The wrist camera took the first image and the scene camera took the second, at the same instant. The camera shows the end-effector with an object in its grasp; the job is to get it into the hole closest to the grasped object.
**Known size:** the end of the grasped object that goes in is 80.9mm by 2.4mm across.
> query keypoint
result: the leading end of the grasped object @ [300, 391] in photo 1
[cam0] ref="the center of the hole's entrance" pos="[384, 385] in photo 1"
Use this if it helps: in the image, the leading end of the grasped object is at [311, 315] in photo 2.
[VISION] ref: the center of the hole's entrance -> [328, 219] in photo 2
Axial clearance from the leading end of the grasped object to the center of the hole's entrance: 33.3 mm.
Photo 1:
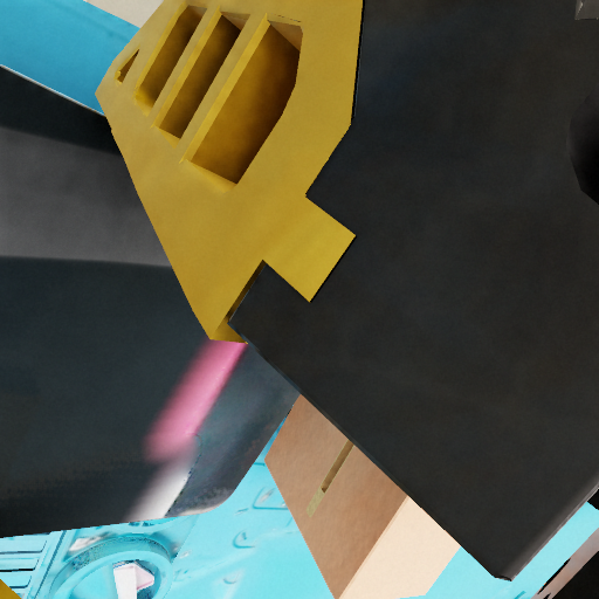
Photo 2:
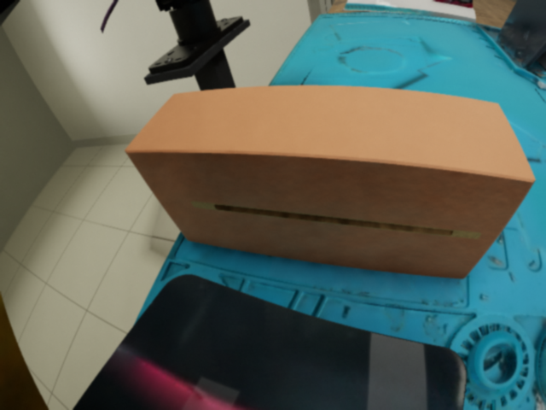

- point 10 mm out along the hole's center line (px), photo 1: [359, 381]
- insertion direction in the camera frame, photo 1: [0.80, 0.21, 0.56]
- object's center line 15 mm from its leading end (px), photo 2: [287, 370]
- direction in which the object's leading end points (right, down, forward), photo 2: [0.40, -0.61, 0.69]
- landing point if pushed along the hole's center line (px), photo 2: [333, 207]
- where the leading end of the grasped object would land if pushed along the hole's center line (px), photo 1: [394, 405]

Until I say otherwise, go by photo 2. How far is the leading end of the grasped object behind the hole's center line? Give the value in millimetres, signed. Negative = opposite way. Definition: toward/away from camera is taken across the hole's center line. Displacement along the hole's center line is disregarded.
-7.0

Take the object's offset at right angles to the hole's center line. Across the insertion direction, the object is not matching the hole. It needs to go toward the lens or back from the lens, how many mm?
Back from the lens, 7.0 mm.

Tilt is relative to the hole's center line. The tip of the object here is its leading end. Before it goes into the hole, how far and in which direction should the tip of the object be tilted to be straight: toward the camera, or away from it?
12° toward the camera

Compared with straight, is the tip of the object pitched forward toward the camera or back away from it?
The tip is pitched back away from the camera.

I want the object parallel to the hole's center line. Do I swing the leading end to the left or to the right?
left
